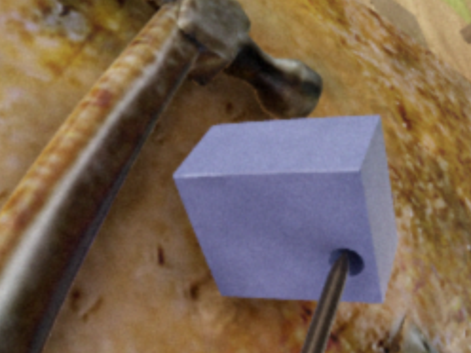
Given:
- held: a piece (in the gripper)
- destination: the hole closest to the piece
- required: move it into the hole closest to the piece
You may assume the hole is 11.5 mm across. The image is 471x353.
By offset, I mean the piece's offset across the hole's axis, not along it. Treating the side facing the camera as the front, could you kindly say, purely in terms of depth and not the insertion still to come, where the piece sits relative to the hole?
In front of it
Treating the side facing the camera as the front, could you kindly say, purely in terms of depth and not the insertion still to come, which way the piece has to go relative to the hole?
Toward the back
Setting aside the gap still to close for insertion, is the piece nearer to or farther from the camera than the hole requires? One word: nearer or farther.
nearer
